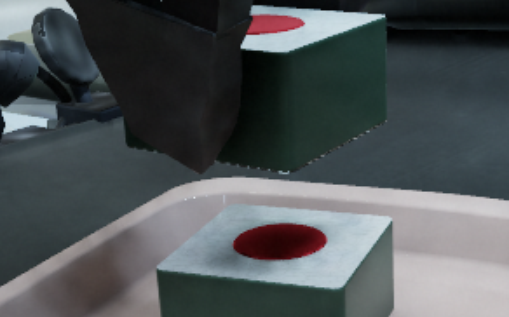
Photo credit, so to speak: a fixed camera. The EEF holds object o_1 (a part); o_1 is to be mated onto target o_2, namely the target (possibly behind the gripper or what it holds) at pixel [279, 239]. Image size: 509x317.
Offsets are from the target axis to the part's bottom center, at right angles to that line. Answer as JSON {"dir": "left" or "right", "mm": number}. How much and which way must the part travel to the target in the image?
{"dir": "right", "mm": 2.6}
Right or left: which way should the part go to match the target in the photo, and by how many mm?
Right, 2.6 mm
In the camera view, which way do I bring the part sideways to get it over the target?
To the right
